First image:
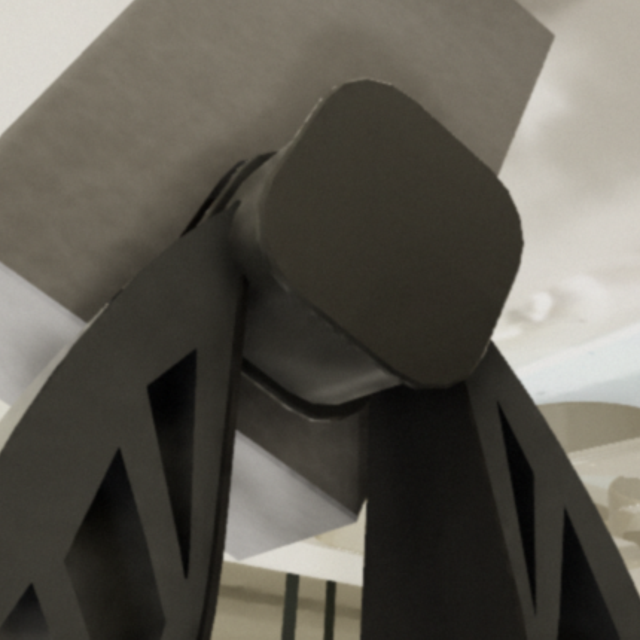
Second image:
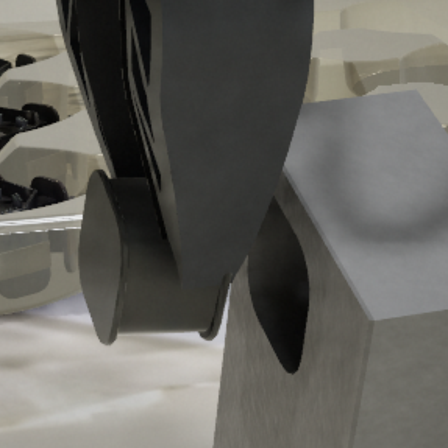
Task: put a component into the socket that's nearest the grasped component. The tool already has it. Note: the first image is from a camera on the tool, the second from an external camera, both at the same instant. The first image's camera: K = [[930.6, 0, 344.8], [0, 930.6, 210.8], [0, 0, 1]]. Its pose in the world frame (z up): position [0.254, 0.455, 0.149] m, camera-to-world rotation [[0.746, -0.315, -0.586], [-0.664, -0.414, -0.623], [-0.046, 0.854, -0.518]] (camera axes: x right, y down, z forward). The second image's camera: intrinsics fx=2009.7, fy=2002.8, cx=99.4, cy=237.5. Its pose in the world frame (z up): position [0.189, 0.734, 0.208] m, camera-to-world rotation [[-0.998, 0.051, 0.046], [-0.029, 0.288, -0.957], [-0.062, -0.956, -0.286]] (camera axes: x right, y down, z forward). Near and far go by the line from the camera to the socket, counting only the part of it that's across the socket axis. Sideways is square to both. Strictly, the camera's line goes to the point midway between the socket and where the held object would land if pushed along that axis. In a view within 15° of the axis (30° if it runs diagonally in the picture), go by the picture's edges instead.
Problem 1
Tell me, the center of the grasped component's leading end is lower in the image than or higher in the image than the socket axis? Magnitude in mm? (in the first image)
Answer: 1.4 mm lower
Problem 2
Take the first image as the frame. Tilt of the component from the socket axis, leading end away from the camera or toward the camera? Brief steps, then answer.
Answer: If it were straight, the component would be seen about 37° from end-on
It's seen about 34° from end-on
Its back end leans 37 - 34 = 3° toward the camera, so its leading end points away from the camera
=> away
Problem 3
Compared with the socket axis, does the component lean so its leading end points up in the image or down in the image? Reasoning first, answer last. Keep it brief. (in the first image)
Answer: Leading end at (298, 284)
20 mm back along its center line: (399, 228)
If it were straight, that would be at (397, 209)
The difference has a component of 15.9 px down in the image
At about 10.33 px/mm, that's 15.9 / 10.33 = 1.5 mm
Its back end leans asin(1.5 / 20) = 4° that way, so its leading end points up in the image
=> up
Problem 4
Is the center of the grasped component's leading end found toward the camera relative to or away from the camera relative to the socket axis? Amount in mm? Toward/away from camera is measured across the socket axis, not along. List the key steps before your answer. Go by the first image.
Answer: The first image: leading end at (298, 284), socket at (293, 274)
The second image: leading end at (212, 252), socket at (277, 280)
Let g be the gap along the axis, d the offset away from the first image's camera, and s the offset downward in the first image
s ≈ 1.4 mm
In the first image it looks -0.2 mm out along the axis: 0.6 g + 0.8 d - 0.01 s = -0.2
In the second image it looks 10.7 mm out along the axis: 0.95 g + 0.28 d + 0.16 s = 10.7
Solving: g = 14.2 mm, d = -10.9 mm
=> 10.9 mm toward
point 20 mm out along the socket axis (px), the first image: (374, 211)
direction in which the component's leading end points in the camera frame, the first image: [-0.53, 0.33, 0.78]
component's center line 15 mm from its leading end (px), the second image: (131, 256)
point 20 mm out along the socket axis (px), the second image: (173, 295)
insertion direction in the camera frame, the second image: [0.96, -0.13, 0.24]
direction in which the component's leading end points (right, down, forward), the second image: [0.97, -0.04, 0.25]
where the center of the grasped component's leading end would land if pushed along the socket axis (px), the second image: (287, 242)
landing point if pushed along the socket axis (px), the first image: (243, 326)
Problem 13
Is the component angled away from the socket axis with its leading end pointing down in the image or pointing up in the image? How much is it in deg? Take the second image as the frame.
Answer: 6° down
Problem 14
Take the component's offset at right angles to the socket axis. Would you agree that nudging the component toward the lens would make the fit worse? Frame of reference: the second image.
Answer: Yes
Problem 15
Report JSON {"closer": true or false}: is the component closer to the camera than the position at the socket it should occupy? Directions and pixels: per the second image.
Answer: {"closer": true}
